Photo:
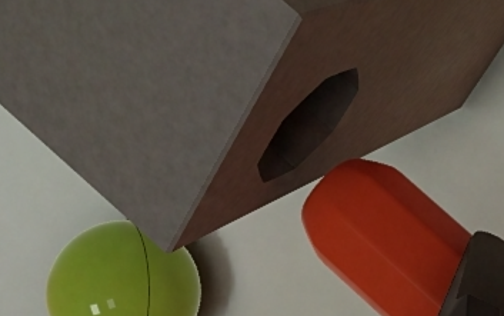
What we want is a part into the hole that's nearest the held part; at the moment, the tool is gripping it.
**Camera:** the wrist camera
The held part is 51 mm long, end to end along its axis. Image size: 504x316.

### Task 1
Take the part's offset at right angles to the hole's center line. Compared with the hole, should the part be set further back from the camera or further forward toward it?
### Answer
Further forward

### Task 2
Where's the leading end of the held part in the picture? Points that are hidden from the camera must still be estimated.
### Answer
(328, 188)

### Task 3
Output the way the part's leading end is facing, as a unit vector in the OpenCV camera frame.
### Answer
[-0.75, -0.64, 0.17]

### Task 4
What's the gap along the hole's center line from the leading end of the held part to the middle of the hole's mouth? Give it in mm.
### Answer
6.6 mm

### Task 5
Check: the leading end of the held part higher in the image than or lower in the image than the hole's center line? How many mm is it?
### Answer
lower, 5.3 mm

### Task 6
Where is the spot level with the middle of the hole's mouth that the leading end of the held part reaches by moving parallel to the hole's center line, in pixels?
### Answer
(297, 160)

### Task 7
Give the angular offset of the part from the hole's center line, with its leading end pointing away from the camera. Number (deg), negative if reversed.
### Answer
4

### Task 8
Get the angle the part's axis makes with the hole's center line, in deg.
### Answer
4 degrees
